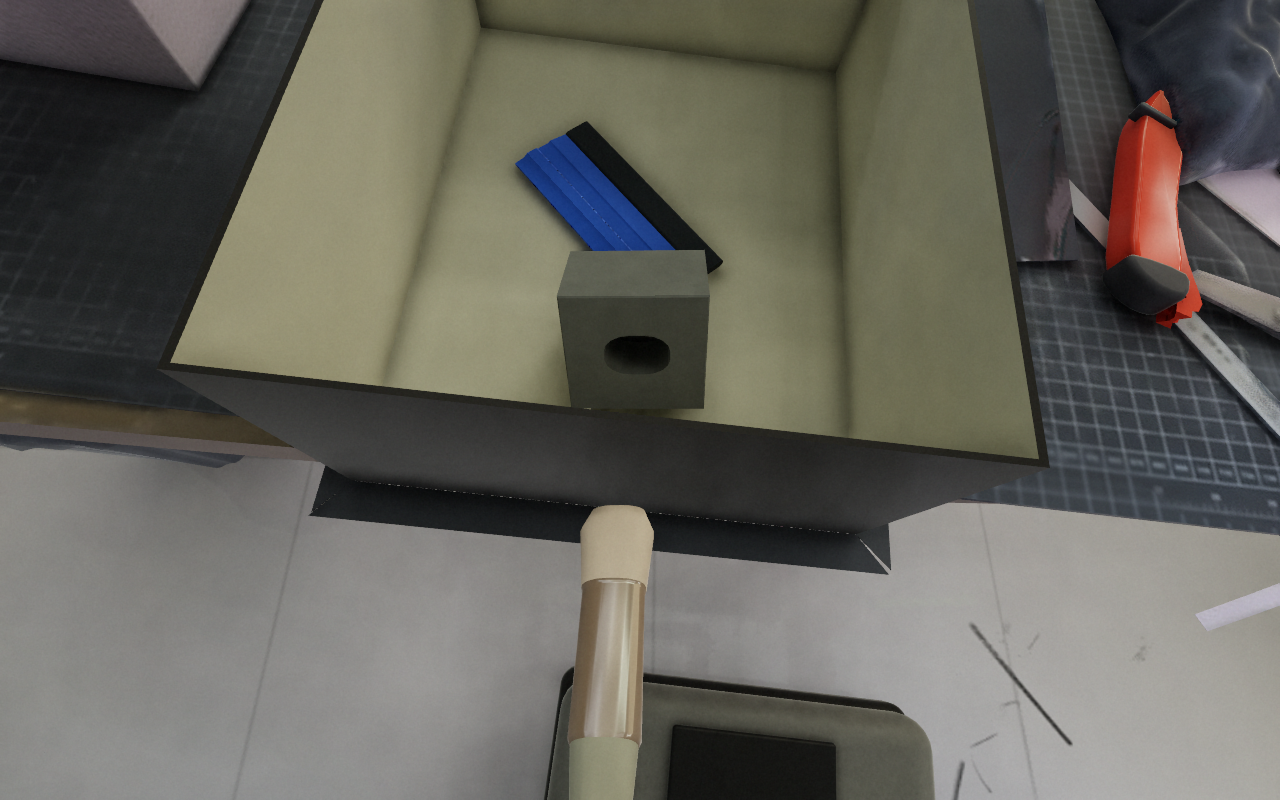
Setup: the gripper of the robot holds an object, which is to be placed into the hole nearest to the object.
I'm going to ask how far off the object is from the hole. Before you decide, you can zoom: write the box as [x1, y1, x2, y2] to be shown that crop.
[310, 160, 950, 800]
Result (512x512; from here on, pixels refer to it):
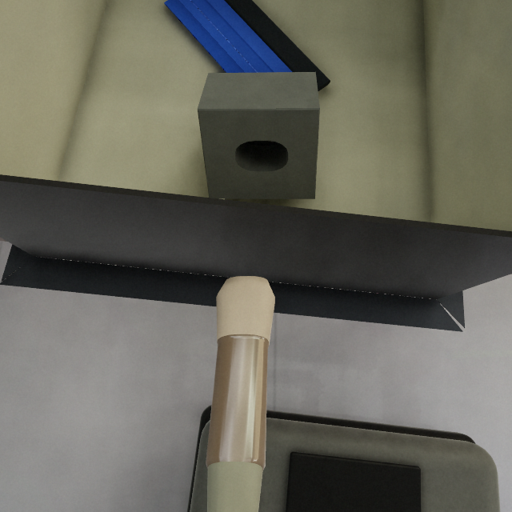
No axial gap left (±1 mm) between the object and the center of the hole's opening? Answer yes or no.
No
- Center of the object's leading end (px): (246, 282)
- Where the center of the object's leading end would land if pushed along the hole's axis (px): (258, 143)
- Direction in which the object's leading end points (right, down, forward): [0.02, -0.62, 0.79]
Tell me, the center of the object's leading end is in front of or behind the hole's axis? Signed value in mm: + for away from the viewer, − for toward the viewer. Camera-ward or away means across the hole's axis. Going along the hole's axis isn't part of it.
-6
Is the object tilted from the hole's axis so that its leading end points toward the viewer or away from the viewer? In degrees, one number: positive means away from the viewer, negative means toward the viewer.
0.9
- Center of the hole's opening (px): (261, 156)
